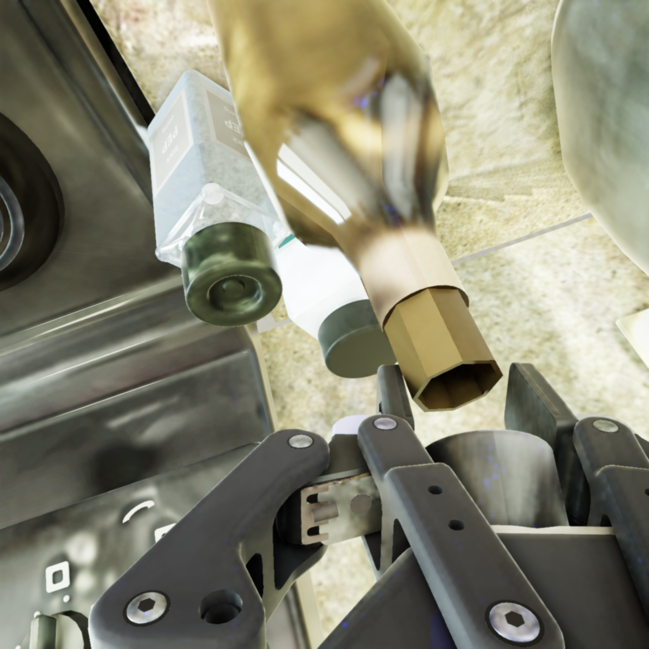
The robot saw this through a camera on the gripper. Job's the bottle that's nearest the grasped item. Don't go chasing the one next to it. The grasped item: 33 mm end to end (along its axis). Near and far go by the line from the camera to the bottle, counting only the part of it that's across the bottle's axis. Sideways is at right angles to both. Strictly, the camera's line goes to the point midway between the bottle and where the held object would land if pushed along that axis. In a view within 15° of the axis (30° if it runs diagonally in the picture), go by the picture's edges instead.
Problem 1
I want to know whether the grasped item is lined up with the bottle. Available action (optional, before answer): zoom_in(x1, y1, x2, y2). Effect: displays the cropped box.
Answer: zoom_in(270, 250, 600, 580)
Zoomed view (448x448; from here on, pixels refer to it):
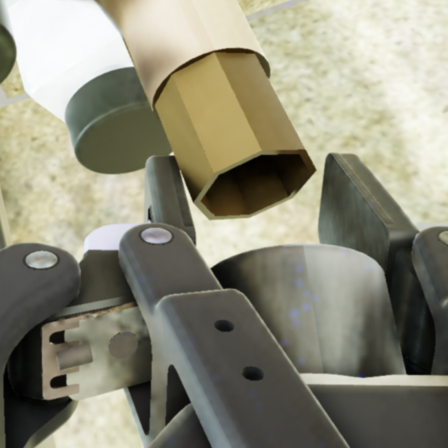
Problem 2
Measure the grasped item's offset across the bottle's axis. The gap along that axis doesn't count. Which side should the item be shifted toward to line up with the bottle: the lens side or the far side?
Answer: the far side
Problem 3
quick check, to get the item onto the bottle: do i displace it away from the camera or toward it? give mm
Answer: away from the camera, 7.4 mm
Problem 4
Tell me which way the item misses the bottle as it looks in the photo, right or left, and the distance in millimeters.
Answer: Left, 1.3 millimeters
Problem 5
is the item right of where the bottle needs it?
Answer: no
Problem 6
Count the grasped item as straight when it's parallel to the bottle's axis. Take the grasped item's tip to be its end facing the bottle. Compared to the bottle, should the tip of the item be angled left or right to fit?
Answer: Left.
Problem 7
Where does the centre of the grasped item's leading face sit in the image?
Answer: (288, 276)
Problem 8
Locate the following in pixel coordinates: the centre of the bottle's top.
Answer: (255, 186)
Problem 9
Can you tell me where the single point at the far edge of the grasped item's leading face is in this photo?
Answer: (301, 305)
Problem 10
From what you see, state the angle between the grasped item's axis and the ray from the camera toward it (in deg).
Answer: 69
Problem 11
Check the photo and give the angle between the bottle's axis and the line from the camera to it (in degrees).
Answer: 63
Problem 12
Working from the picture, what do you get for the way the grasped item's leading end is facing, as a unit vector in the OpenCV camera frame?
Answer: [0.02, -0.83, 0.56]
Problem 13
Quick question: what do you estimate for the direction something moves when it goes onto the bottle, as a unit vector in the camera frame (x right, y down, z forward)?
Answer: [-0.24, -0.76, 0.61]
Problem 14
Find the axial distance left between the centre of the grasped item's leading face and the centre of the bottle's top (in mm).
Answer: 22.1
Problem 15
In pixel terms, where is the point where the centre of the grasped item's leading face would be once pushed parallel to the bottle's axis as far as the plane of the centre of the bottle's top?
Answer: (241, 172)
